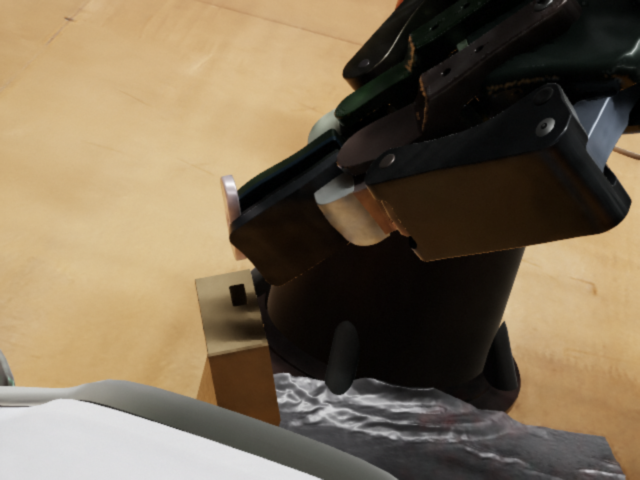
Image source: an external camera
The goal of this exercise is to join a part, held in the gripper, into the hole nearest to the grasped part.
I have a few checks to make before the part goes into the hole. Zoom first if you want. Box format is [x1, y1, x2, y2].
[130, 120, 340, 330]
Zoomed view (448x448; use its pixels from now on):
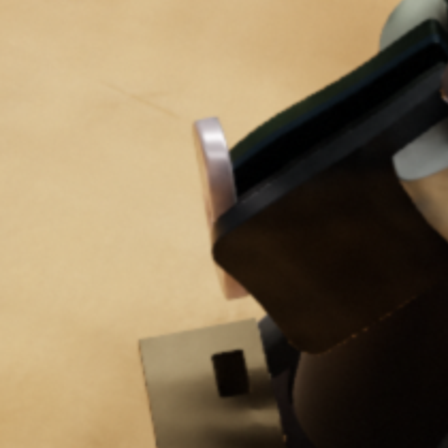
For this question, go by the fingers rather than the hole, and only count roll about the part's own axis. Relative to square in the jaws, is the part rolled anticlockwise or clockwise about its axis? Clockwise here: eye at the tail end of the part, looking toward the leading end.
anticlockwise
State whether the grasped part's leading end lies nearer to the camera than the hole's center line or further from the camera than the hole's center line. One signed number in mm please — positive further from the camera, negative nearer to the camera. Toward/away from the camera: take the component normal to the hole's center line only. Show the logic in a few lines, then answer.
Leading end at [234, 291], hole at [231, 373]
Gap along the axis ≈ 16.4 mm
Pushed straight in, it lands at [253, 399]
Its miss has a component of 29.4 px nearer to the camera
Scale that way ≈ 4.18 px/mm
Offset = 29.4 / 4.18 = 7.0 mm
Answer: -7.0
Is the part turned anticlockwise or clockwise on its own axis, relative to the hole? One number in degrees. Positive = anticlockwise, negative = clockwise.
4
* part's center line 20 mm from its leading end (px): [212, 153]
